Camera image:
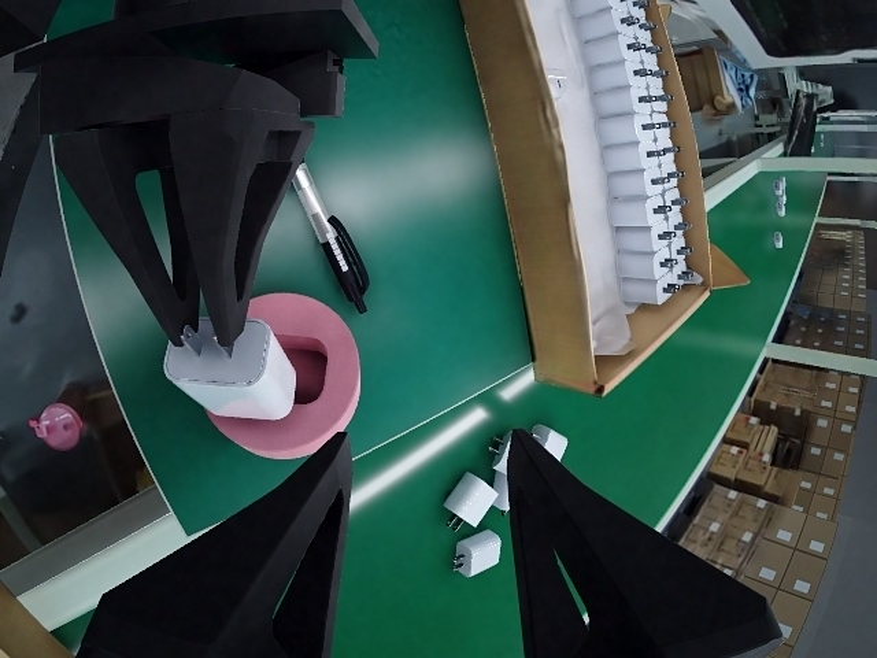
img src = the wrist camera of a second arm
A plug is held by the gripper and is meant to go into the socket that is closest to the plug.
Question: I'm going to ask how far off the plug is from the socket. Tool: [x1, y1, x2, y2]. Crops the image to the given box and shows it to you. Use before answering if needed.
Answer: [150, 280, 430, 560]
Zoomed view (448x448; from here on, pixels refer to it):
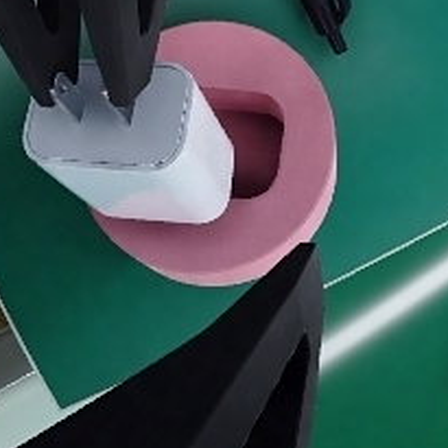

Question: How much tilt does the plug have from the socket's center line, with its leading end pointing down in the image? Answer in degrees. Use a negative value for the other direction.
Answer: +1

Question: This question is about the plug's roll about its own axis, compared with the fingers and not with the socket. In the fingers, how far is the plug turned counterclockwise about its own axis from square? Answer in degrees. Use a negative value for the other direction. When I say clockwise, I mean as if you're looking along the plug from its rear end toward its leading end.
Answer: +3

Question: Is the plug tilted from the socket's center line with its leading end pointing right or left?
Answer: Right

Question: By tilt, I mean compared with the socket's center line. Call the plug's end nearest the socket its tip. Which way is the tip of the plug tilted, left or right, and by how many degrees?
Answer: Right, 4 degrees

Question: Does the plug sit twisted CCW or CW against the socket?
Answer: It sits twisted 2° CCW.

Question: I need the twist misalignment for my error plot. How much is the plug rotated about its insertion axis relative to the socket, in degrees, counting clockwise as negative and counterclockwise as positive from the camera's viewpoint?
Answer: 2°

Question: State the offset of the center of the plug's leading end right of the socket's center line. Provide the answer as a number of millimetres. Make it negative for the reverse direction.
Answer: -9.3

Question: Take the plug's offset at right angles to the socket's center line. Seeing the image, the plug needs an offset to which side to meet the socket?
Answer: The right

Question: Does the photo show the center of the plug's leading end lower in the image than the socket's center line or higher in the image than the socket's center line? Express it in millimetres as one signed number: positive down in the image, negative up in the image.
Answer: +12.5

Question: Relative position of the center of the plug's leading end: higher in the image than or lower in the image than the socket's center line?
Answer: Lower
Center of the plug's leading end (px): (161, 174)
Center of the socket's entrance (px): (201, 139)
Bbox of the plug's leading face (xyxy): [92, 127, 234, 224]
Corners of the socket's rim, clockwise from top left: (135, 80), (288, 94), (274, 202), (114, 184)
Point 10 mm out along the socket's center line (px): (194, 126)
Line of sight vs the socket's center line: 23°
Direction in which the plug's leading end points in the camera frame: [-0.07, 0.44, 0.89]
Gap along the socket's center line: 3.5 mm
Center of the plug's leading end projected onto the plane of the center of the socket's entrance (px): (164, 178)
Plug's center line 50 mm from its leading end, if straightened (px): (106, 103)
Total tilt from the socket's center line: 4°
